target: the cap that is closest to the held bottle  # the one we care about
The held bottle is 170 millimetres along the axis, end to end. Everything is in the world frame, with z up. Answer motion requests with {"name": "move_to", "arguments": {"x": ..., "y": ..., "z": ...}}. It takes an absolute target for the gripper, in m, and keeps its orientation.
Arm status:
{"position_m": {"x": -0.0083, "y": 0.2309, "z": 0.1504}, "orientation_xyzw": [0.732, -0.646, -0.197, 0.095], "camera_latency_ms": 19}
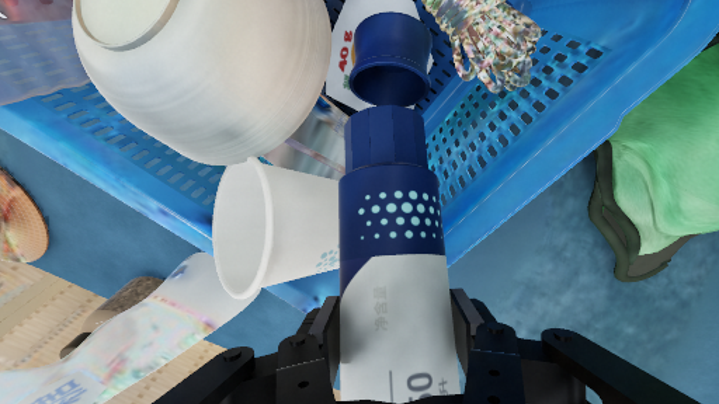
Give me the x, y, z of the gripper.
{"x": -0.0083, "y": 0.2309, "z": 0.1504}
